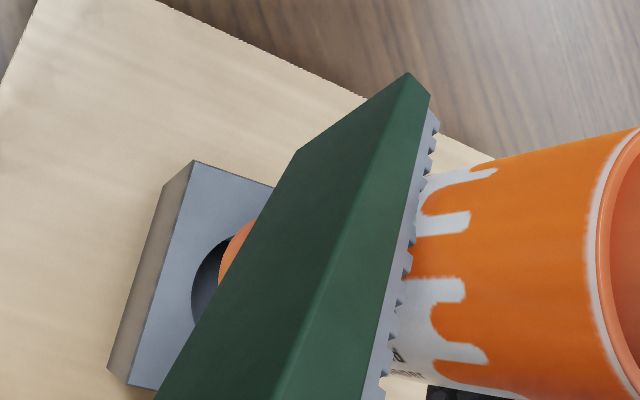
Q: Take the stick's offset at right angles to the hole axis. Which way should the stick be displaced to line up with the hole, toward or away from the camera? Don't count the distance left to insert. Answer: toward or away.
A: away
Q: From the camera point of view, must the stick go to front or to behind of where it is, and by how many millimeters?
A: To behind, 3 mm
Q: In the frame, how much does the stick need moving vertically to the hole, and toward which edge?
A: 3 mm, toward the bottom edge
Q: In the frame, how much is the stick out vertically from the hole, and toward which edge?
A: 3 mm, toward the top edge
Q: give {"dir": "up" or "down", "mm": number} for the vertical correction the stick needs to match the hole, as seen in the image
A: {"dir": "down", "mm": 3}
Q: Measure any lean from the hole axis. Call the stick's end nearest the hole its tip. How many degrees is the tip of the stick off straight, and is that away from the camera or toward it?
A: 8°, toward the camera
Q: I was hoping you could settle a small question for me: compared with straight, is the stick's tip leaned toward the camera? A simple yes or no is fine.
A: Yes
